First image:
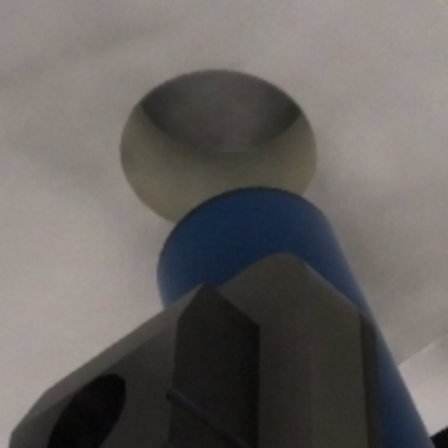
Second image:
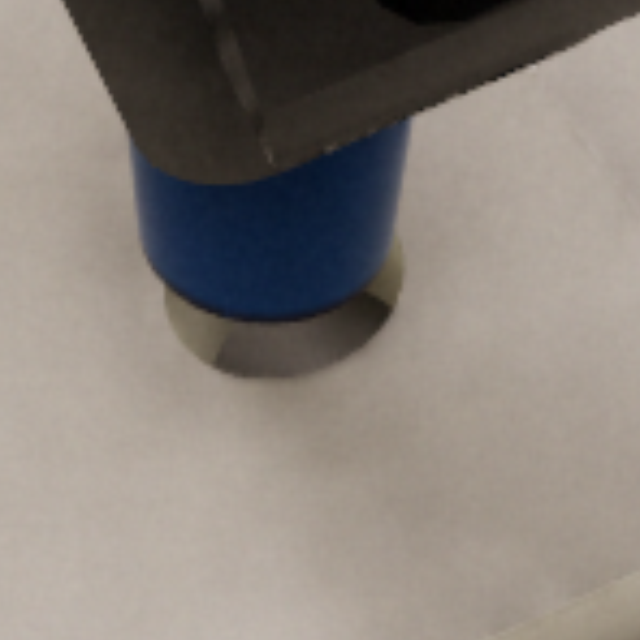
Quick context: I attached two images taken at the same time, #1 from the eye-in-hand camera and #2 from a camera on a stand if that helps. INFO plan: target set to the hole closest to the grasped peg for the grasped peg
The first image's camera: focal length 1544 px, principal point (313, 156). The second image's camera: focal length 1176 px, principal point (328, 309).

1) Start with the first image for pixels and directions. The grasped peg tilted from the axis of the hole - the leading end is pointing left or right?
left
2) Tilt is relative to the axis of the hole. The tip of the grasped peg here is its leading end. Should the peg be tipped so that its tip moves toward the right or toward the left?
Its tip should move toward the right.
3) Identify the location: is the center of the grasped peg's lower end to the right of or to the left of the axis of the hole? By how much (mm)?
right, 3.0 mm
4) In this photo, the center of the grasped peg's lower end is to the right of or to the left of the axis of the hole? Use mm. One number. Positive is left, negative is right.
-3.0
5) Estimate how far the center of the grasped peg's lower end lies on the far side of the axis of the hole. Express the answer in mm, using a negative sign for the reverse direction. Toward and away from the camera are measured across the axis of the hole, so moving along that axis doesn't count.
3.6
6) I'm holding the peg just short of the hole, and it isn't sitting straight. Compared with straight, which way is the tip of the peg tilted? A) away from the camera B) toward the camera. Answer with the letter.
A
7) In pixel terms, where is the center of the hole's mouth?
(218, 155)
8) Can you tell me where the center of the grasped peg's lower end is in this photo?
(248, 265)
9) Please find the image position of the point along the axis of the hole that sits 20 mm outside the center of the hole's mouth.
(210, 297)
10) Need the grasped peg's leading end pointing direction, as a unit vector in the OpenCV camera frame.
[-0.22, -0.46, 0.86]
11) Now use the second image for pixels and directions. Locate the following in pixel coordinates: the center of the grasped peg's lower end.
(266, 226)
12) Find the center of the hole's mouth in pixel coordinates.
(282, 274)
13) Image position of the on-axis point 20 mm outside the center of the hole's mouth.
(215, 71)
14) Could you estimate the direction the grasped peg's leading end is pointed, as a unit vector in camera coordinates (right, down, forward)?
[-0.06, 0.59, 0.80]
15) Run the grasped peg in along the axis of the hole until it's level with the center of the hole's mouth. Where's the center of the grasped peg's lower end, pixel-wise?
(299, 325)
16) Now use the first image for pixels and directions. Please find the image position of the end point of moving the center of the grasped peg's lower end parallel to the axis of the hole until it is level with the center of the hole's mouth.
(249, 190)
